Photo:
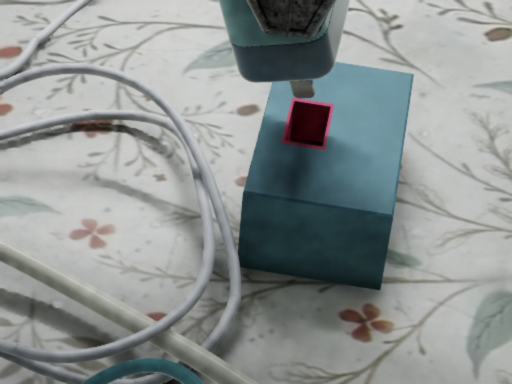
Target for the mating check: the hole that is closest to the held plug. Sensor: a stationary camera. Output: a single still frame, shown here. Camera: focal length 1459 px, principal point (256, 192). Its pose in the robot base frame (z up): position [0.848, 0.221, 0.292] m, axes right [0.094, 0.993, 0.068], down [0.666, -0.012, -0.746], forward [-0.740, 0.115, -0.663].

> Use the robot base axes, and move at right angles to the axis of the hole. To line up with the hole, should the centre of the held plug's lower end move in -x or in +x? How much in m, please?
+x, 0.0005 m
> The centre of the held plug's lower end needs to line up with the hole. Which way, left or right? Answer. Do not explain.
right
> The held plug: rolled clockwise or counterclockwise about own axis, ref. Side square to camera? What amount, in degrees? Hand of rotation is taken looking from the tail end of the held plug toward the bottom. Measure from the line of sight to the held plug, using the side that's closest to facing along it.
clockwise, 18°
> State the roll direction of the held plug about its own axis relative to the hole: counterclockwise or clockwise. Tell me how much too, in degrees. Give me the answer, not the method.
clockwise, 1°
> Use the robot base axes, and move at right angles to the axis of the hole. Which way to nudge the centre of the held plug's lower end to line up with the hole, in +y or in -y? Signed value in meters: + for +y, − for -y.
0.0010
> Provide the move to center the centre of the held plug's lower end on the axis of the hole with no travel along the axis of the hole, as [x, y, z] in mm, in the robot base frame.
[0.5, 1.0, 0.0]
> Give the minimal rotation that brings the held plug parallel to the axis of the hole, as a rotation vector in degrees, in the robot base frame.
[-16, 2, 0]
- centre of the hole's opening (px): (308, 123)
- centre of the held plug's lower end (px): (308, 83)
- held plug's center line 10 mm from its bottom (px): (301, 55)
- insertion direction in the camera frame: [-0.07, 0.75, 0.66]
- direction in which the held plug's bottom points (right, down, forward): [0.22, 0.73, 0.65]
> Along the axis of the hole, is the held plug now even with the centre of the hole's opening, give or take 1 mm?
no
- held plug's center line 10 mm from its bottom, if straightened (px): (312, 54)
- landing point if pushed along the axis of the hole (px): (304, 122)
